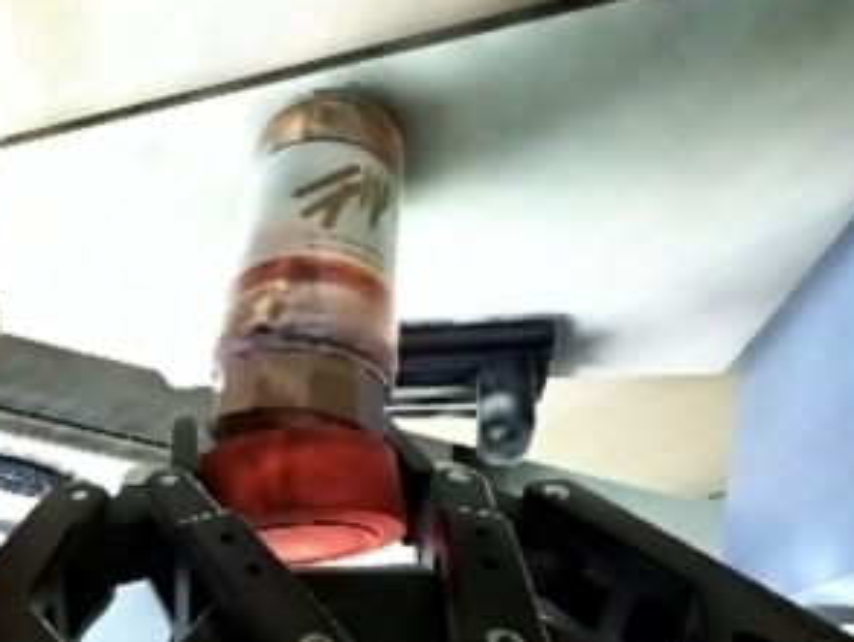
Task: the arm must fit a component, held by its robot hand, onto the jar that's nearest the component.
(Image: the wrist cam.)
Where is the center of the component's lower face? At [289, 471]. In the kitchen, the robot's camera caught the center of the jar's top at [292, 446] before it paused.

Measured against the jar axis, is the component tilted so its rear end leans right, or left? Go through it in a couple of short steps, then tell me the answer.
Leading end at [289, 471]
20 mm back along its center line: [298, 543]
If it were straight, that would be at [281, 543]
The difference has a component of 16.9 px right
At about 3.96 px/mm, that's 16.9 / 3.96 = 4.3 mm
Its rear end leans asin(4.3 / 20) = 12° that way, so its leading end points left
Answer: Right
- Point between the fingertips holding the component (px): [275, 441]
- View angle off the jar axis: 67°
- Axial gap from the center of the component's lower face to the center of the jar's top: 6.9 mm
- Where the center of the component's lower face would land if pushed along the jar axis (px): [292, 448]
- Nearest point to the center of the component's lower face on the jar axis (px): [290, 469]
